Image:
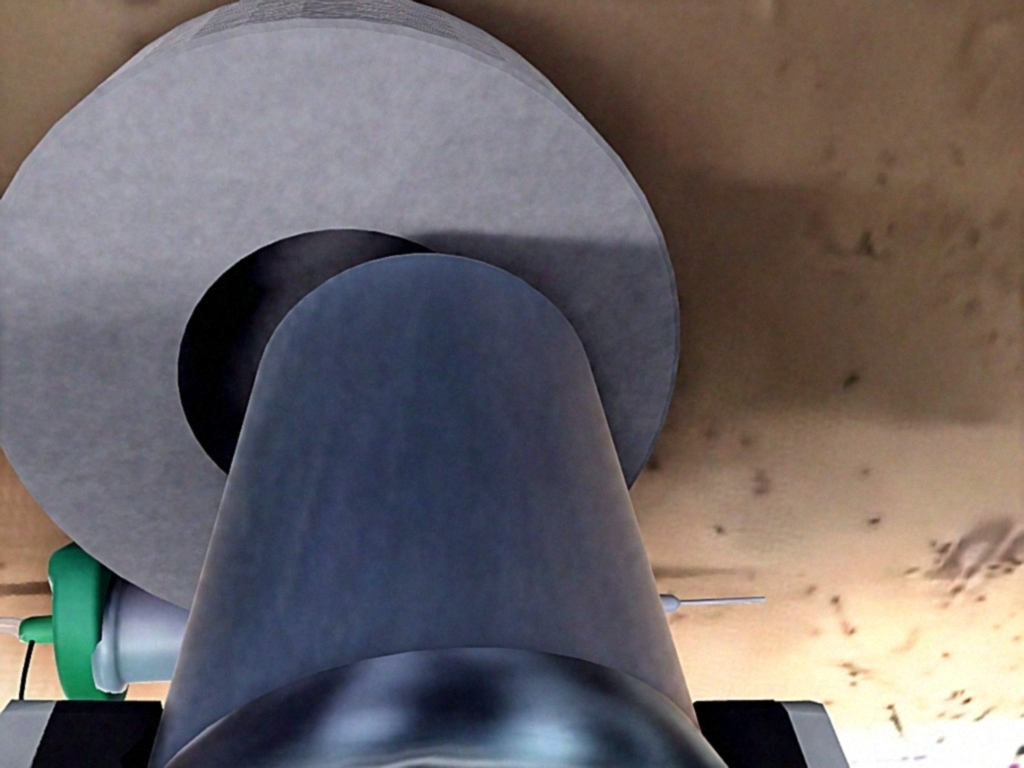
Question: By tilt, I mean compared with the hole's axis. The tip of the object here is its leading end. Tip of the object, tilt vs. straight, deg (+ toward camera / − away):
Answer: 3.4°

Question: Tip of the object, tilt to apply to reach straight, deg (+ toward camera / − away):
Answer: -3.4°

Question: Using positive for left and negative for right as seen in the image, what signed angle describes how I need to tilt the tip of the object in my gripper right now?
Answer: 3.8°

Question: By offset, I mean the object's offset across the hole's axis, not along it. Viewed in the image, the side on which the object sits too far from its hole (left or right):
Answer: Right

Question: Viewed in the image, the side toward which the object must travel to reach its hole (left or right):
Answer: Left

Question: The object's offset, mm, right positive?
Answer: 13.9 mm
